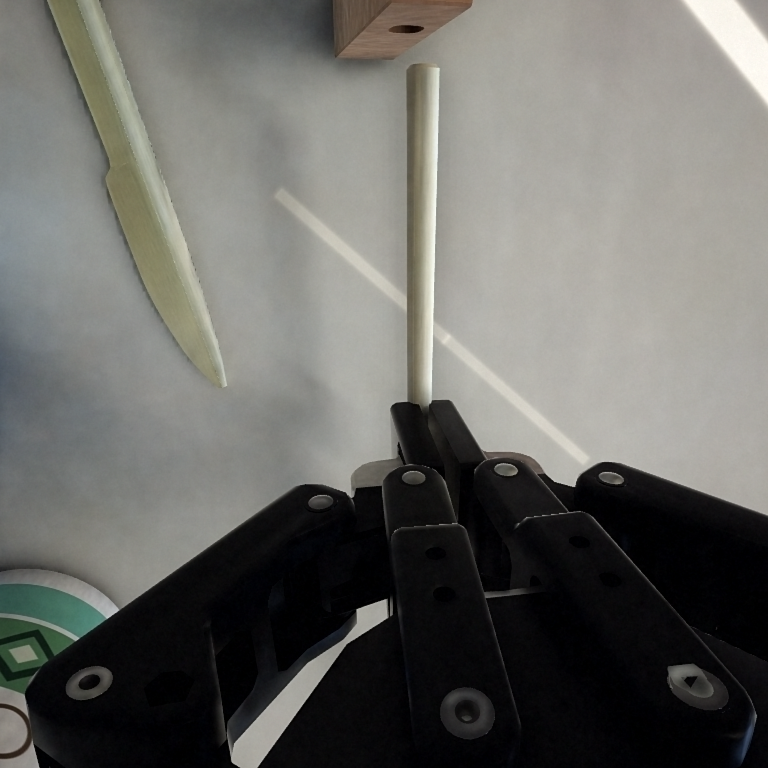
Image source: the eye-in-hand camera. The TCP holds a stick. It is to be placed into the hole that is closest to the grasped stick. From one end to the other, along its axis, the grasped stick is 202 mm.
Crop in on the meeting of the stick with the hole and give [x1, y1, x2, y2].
[300, 0, 540, 240]
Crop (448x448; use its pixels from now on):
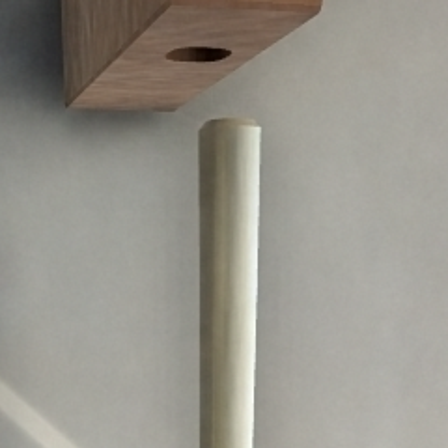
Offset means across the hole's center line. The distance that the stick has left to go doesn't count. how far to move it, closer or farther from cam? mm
farther, 4 mm
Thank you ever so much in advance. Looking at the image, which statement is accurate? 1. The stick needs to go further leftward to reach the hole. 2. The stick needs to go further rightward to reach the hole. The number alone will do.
1
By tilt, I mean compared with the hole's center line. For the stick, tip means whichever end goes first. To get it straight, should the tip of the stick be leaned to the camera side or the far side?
Lean it 4° to the far side.
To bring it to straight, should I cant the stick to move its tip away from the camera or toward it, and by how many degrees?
Tip away from the camera, 4°
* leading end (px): (229, 120)
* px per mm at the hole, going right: 8.8
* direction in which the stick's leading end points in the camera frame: [-0.02, -0.94, -0.35]
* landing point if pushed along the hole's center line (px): (229, 46)
